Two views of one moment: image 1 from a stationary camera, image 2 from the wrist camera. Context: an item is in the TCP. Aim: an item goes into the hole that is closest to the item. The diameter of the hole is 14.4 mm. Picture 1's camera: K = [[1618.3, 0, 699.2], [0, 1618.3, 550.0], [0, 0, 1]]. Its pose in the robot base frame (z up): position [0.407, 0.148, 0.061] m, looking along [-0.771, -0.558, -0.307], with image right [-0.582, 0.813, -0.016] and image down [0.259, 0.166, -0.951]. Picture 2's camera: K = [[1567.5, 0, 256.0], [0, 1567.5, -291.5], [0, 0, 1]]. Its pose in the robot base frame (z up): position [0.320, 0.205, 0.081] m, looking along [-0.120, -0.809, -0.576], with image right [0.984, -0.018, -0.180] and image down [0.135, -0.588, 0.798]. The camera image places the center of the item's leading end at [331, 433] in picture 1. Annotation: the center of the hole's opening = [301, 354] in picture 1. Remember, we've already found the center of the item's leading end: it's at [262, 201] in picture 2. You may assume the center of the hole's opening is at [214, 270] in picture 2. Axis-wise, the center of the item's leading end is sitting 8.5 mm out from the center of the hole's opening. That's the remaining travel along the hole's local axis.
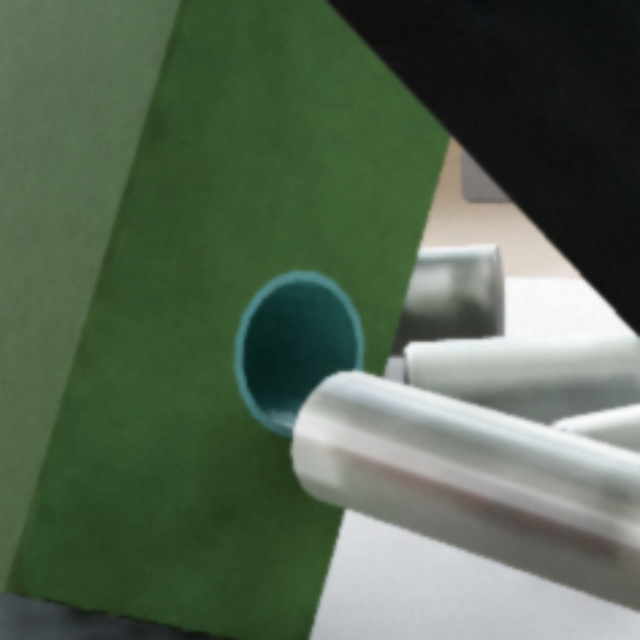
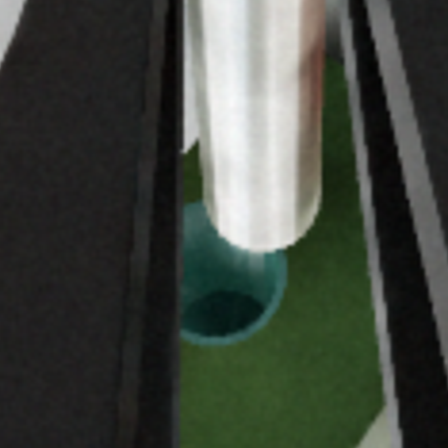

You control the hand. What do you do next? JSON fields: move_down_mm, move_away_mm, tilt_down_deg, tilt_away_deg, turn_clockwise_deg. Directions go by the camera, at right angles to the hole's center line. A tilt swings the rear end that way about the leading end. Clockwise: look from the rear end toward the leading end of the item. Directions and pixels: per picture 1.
{"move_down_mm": -7.0, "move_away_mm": 2.5, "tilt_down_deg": -6, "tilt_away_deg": -3, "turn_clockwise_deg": 0}
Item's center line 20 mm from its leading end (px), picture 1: [492, 485]
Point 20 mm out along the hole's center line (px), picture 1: [450, 376]
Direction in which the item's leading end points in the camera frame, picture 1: [-0.82, -0.26, 0.51]
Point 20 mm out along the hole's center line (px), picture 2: [207, 212]
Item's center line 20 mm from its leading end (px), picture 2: [259, 113]
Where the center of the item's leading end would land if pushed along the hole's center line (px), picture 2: [263, 226]
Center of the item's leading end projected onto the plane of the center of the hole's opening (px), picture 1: [271, 422]
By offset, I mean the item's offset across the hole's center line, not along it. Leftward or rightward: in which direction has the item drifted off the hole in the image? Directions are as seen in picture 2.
Rightward
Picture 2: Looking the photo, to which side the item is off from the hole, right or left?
Right
